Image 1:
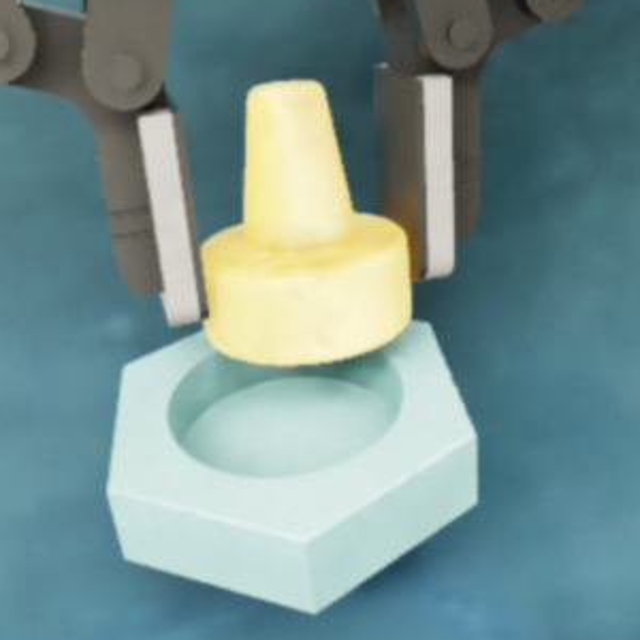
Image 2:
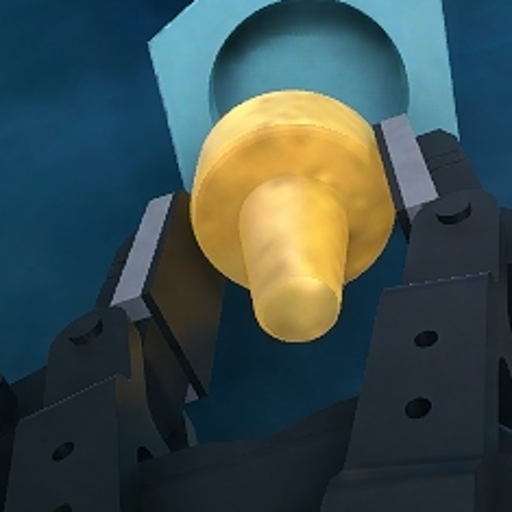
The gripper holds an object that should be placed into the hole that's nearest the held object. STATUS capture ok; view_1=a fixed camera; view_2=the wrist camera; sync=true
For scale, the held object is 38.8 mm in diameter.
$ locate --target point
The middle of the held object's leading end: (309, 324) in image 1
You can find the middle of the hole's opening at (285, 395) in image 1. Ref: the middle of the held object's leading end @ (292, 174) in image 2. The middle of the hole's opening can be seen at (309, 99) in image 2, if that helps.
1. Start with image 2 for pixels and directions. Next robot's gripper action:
Tilt the object's rear end 10 degrees toward the camera, pivoting on its leading end. Move the object 4.3 mm right and 14.6 mm toward the camera. Then guide it straight in.
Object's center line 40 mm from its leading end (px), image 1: (287, 113)
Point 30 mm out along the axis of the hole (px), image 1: (265, 246)
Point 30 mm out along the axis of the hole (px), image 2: (313, 138)
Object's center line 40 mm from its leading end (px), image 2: (297, 293)
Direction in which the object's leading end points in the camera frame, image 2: [-0.07, -0.48, 0.88]
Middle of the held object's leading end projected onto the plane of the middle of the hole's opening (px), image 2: (292, 166)
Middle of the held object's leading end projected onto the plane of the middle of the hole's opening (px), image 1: (311, 347)
